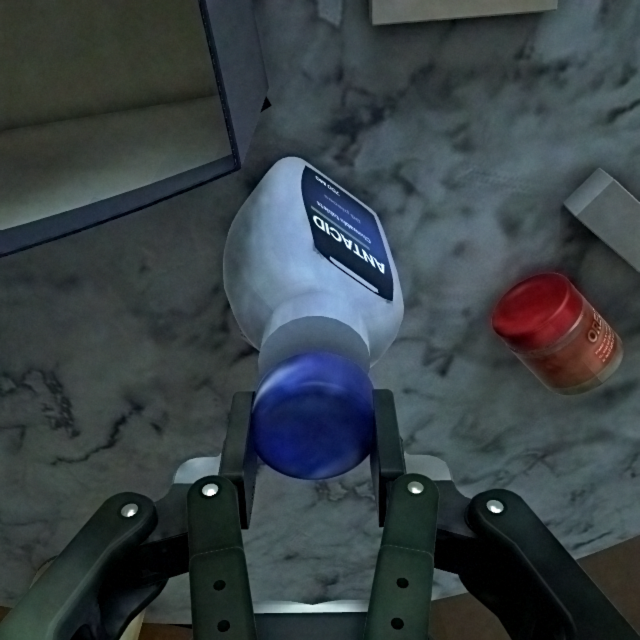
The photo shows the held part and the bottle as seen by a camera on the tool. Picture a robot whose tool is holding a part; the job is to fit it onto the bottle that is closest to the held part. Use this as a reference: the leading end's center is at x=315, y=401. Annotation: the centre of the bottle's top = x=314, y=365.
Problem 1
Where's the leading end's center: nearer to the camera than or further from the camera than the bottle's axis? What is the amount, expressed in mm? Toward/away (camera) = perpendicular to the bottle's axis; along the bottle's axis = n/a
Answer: 9 mm further
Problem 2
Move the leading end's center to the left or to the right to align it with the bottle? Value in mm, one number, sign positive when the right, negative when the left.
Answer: 0
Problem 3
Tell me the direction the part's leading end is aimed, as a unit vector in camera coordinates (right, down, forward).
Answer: [-0.01, -0.52, 0.85]
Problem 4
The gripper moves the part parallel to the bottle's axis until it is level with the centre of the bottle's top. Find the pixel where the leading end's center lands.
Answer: x=314, y=389
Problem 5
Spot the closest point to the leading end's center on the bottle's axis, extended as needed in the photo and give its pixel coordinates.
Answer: x=315, y=377
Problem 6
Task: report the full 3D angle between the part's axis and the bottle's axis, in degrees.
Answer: 1
